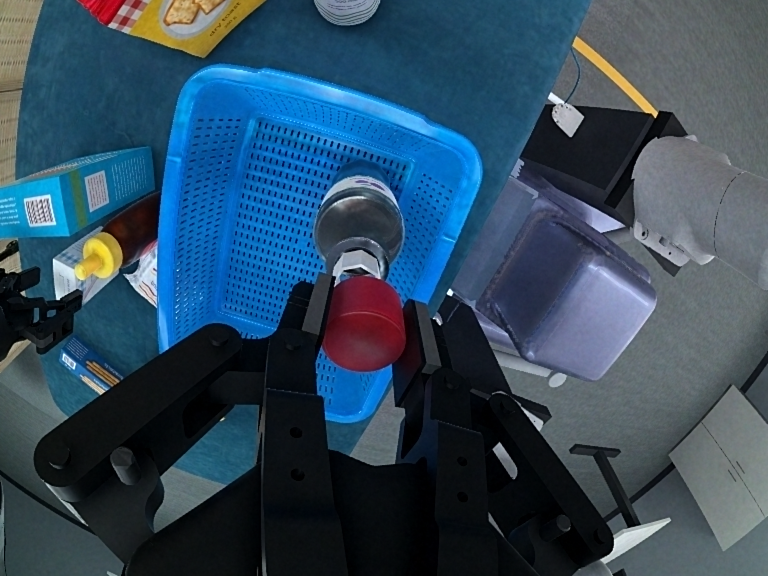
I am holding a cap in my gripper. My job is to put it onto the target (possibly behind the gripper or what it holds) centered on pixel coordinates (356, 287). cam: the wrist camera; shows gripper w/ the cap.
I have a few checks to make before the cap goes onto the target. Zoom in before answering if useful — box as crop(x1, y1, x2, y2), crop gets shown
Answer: crop(290, 220, 480, 410)
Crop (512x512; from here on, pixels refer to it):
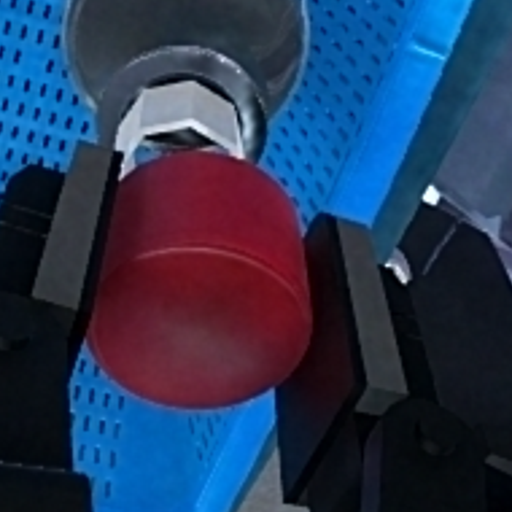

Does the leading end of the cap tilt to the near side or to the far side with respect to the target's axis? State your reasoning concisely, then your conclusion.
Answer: Leading end at (198, 239)
20 mm back along its center line: (196, 332)
If it were straight, that would be at (198, 323)
The difference has a component of 9.1 px to the far side
At about 6.29 px/mm, that's 9.1 / 6.29 = 1.4 mm
Its back end leans asin(1.4 / 20) = 4° that way, so its leading end points to the near side
Answer: near side

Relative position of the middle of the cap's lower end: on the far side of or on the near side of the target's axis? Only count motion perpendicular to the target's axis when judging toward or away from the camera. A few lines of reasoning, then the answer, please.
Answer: Leading end at (198, 239), target at (179, 180)
Gap along the axis ≈ 31.7 mm
Pushed straight on, it lands at (198, 142)
Its miss has a component of 38.8 px to the near side
Scale that way ≈ 5.09 px/mm
Offset = 38.8 / 5.09 = 7.6 mm
Answer: near side
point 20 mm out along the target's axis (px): (177, 240)
